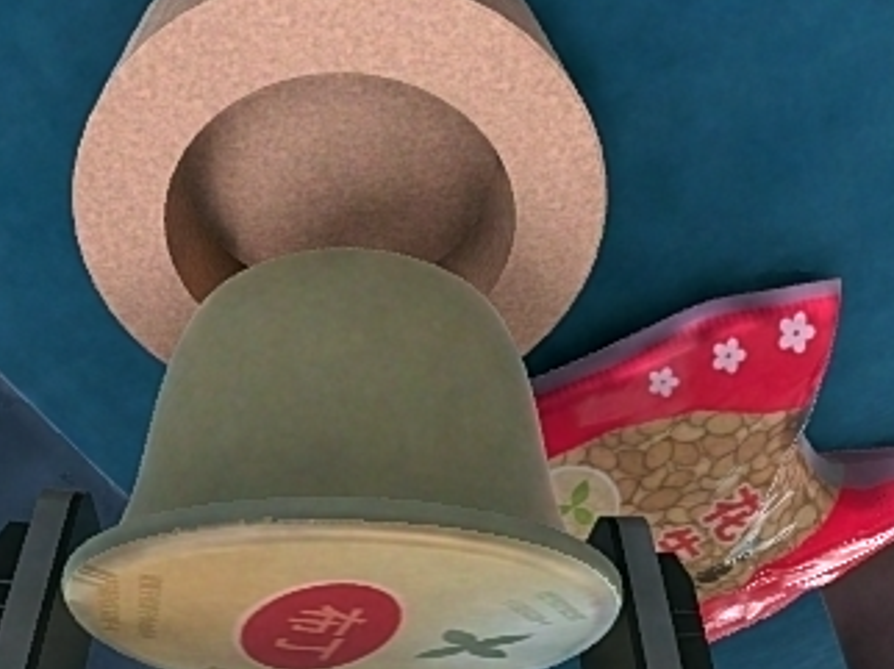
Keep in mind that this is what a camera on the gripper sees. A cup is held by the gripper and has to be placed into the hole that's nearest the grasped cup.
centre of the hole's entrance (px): (340, 234)
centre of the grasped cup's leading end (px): (347, 350)
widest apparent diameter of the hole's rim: 351 px
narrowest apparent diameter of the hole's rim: 289 px
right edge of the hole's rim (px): (515, 232)
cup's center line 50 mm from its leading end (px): (341, 636)
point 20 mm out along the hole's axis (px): (341, 306)
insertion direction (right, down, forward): [0.00, -0.64, 0.77]
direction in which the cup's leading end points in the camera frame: [0.03, -0.77, 0.64]
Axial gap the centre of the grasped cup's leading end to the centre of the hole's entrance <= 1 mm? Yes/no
no
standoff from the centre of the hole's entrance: 19 mm
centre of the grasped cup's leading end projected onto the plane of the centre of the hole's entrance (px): (346, 281)
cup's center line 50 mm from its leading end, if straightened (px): (352, 611)
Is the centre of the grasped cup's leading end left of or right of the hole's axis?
right
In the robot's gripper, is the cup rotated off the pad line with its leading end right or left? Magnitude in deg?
left, 1°
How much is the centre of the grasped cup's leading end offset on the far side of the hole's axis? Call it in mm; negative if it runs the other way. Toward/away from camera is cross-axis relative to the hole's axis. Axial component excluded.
11
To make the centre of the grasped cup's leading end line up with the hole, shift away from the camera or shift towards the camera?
towards
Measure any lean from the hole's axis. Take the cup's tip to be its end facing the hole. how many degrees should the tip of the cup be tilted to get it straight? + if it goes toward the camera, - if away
-10°
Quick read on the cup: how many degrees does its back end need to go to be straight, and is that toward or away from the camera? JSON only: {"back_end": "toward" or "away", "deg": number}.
{"back_end": "toward", "deg": 10}
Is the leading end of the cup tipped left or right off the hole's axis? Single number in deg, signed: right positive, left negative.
2
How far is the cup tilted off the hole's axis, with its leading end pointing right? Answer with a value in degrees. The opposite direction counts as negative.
2
